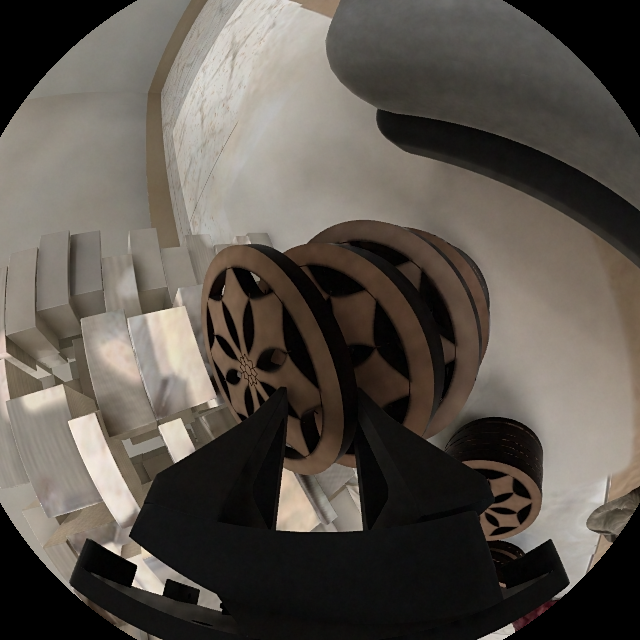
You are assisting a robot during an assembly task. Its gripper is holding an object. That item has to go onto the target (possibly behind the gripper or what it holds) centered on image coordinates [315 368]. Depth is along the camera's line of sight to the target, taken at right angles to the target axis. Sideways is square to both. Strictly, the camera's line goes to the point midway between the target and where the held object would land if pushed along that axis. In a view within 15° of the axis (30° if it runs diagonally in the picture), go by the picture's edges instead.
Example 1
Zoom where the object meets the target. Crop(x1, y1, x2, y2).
crop(190, 190, 570, 570)
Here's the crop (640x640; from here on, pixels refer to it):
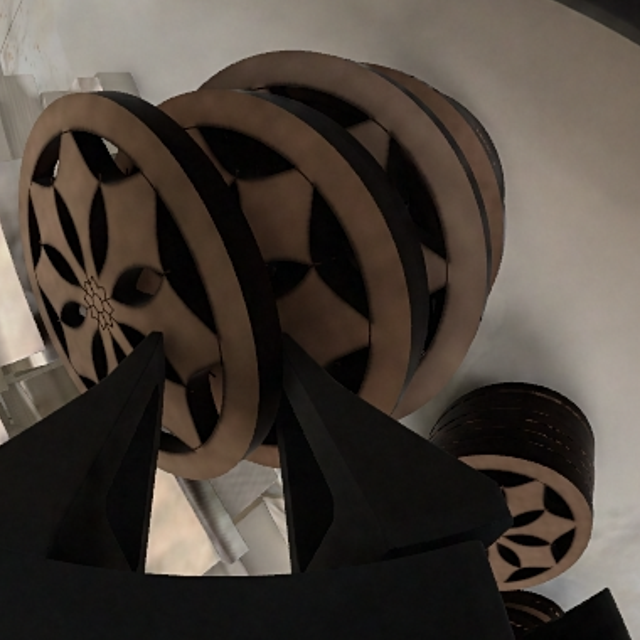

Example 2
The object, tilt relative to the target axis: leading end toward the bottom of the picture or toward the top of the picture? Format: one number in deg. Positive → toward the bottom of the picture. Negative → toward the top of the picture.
-1.2

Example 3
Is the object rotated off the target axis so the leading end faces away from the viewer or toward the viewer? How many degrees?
toward, 1.2 deg

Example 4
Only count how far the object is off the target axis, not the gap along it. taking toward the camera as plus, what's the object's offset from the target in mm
-20.2 mm

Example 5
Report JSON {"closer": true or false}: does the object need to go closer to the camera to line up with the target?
{"closer": true}

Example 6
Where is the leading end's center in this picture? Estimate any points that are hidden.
(121, 294)

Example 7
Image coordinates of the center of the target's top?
(211, 300)

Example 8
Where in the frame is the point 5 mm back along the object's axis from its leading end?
(109, 299)

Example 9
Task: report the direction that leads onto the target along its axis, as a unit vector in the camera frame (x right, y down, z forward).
[0.69, -0.20, 0.70]

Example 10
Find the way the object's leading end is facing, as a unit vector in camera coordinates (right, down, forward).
[0.69, -0.23, 0.69]

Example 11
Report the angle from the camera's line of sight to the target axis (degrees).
50.5 deg

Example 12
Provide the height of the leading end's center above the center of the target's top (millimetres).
19.3 mm

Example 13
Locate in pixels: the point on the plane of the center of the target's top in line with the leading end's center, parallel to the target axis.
(164, 278)

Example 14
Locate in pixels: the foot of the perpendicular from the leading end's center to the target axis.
(167, 321)
